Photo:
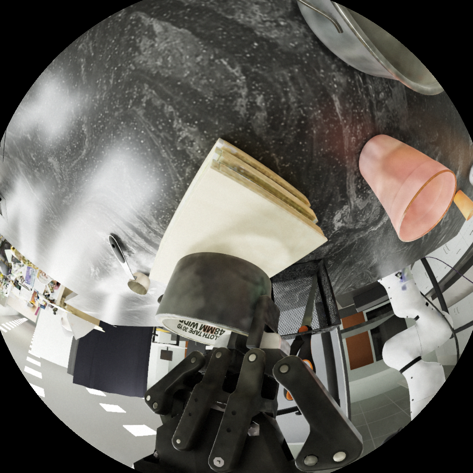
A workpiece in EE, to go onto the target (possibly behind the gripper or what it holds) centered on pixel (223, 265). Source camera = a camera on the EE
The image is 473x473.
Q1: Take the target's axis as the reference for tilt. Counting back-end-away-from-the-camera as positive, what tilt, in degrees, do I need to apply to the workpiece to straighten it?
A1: 3.2 degrees
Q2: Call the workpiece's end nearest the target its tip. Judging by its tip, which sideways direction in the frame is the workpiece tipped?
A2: Right
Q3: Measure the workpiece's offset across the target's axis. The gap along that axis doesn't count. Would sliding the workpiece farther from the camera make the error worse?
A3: Yes
